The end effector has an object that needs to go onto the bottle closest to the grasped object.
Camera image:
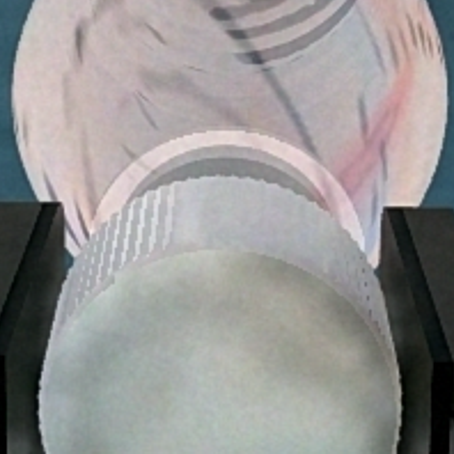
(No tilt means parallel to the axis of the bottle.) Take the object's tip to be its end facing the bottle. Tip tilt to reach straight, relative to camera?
5.0° toward the camera.
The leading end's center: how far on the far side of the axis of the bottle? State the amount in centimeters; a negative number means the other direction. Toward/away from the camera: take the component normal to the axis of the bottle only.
-0.45
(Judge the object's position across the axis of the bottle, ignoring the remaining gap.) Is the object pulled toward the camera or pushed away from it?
pulled
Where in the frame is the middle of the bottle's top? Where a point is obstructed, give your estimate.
(225, 262)
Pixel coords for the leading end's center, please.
(221, 333)
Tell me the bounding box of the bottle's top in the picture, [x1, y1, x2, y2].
[86, 132, 364, 387]
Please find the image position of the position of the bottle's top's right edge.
(366, 266)
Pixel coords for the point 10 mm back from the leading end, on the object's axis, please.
(220, 379)
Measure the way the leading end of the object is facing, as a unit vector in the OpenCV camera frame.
[0.01, -0.15, 0.99]
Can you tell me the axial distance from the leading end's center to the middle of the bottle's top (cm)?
2.40
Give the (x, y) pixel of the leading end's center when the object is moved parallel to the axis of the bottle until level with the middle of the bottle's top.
(224, 226)
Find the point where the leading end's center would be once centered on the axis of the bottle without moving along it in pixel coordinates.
(223, 374)
